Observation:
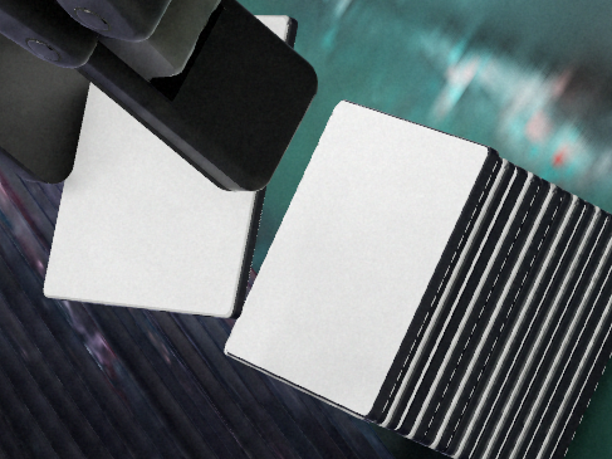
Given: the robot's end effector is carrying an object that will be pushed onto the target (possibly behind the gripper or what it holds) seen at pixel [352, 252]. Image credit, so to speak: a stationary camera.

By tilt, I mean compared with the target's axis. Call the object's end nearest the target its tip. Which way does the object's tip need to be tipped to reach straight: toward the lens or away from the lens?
Toward the lens, by 9°.
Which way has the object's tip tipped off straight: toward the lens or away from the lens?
Away from the lens, by 9°.
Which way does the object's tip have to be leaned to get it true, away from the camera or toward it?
Toward
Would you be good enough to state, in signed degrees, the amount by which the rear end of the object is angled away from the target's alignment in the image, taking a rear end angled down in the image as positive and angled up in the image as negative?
+8°
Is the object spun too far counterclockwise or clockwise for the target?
Counterclockwise
